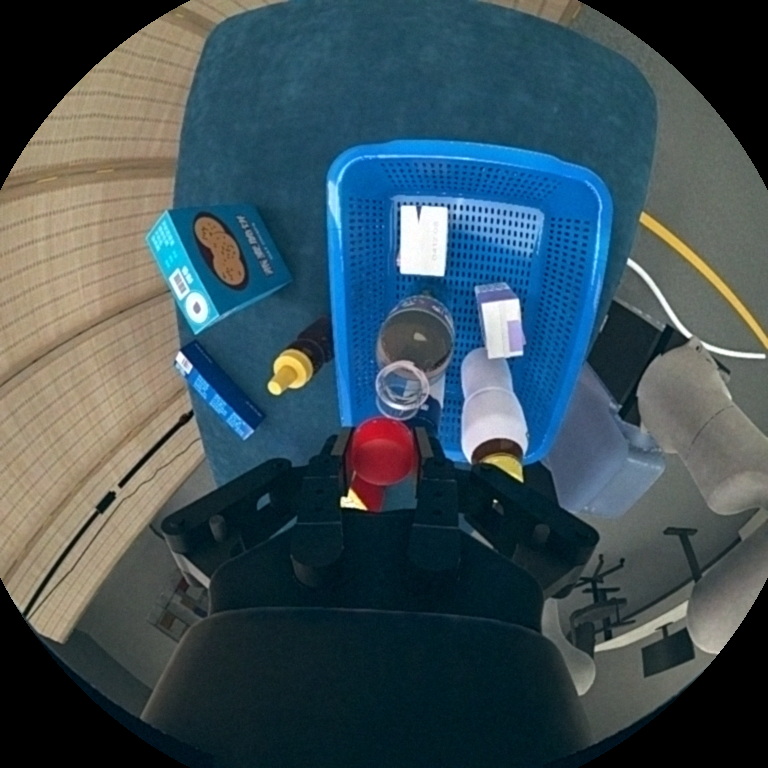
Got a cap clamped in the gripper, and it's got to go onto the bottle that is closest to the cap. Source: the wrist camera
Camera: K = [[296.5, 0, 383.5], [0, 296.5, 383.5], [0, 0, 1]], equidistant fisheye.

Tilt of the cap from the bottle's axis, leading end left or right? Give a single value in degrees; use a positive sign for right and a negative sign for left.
-9.1

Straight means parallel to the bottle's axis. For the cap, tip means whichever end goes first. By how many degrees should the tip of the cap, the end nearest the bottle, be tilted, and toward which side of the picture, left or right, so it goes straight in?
9.1° to the right

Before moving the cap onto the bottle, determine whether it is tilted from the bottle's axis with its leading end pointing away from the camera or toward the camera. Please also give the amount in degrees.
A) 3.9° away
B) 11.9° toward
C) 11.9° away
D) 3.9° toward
C

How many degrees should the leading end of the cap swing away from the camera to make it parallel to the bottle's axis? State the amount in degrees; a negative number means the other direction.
-11.9

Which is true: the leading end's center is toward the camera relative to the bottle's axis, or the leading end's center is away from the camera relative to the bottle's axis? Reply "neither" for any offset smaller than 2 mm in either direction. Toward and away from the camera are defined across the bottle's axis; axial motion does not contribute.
Away

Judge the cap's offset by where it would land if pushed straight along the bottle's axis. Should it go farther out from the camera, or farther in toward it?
Farther in toward the camera, 8.1 mm.
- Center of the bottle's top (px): (397, 402)
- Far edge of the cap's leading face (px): (376, 466)
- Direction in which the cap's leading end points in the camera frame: [0.01, -0.37, 0.93]
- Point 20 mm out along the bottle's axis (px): (390, 424)
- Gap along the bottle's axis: 26.1 mm
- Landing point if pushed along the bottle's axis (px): (392, 413)
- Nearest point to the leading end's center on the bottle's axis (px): (387, 432)
